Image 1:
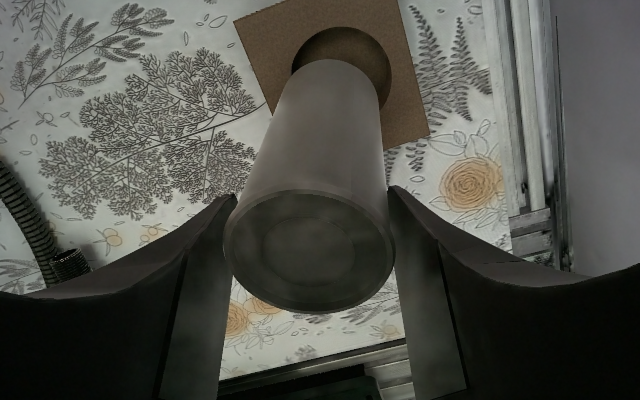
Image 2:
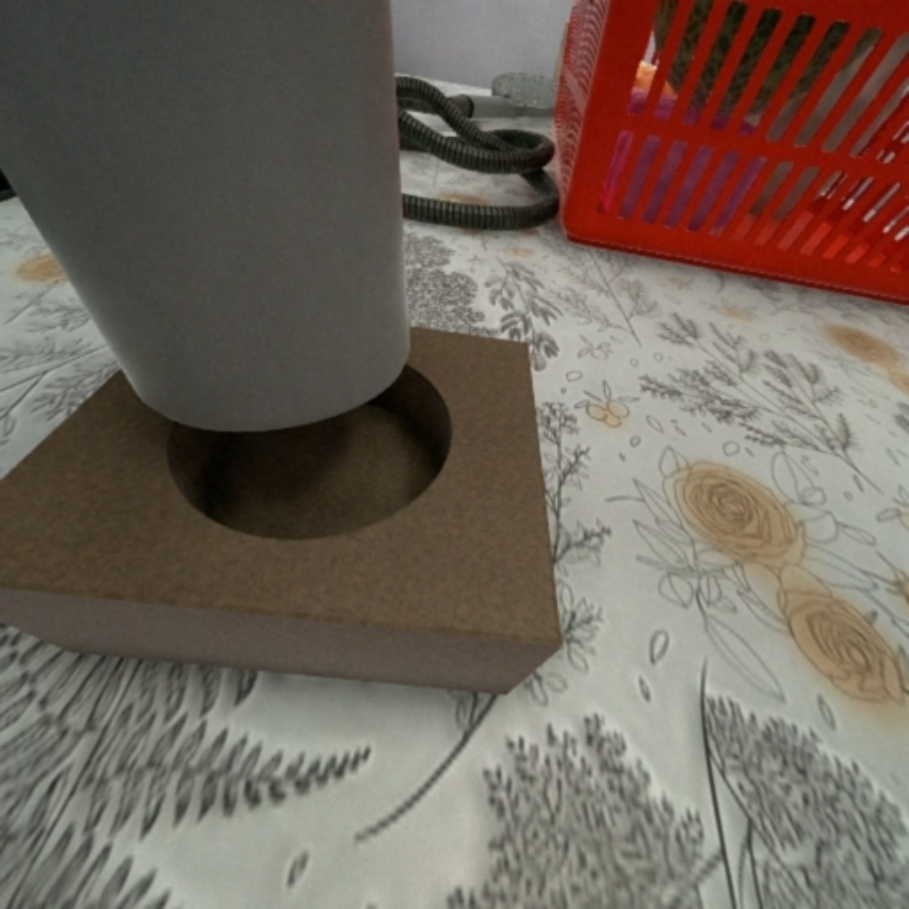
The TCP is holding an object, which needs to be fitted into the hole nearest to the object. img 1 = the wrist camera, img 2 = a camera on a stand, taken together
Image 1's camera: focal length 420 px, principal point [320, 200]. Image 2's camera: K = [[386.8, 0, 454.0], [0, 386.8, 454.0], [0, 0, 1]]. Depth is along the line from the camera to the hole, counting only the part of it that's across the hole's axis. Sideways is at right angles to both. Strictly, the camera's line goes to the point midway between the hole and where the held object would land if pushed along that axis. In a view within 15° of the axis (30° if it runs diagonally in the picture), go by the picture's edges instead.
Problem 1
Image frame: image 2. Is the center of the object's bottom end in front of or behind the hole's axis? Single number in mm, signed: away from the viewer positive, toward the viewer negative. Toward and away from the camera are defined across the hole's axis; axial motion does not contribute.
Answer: 12.2

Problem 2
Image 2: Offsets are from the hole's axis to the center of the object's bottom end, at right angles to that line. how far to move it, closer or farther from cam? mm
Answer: closer, 12.2 mm

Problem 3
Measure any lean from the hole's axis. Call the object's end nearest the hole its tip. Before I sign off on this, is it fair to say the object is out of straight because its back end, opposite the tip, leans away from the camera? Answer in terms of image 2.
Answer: Yes

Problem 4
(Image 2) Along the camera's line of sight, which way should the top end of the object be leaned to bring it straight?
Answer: Toward the camera

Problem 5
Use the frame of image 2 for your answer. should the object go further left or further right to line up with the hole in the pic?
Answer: further right

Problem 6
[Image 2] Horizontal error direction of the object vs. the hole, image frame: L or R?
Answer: L

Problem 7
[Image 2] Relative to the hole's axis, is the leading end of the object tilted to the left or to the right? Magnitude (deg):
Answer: Right, 2.3°

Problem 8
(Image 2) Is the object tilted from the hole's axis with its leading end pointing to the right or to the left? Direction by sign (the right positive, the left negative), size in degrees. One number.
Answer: 2.3
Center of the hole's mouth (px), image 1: [340, 81]
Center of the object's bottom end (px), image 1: [329, 107]
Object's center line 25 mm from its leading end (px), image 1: [326, 128]
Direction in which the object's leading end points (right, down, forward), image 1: [0.08, -0.58, 0.81]
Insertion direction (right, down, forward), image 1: [-0.01, -0.46, 0.89]
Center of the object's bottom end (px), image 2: [286, 358]
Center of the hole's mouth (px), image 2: [321, 421]
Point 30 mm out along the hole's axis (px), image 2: [292, 269]
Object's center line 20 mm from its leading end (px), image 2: [254, 249]
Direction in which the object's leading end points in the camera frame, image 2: [-0.02, 0.75, 0.66]
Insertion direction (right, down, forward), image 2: [-0.12, 0.65, 0.75]
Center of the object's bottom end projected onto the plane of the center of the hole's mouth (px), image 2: [292, 385]
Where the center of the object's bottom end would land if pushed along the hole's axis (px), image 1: [329, 103]

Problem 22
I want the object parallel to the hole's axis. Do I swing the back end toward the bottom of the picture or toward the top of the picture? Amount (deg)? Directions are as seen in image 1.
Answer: Up, 8.0°

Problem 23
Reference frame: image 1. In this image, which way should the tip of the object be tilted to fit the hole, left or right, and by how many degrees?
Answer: Left, 4.8 degrees
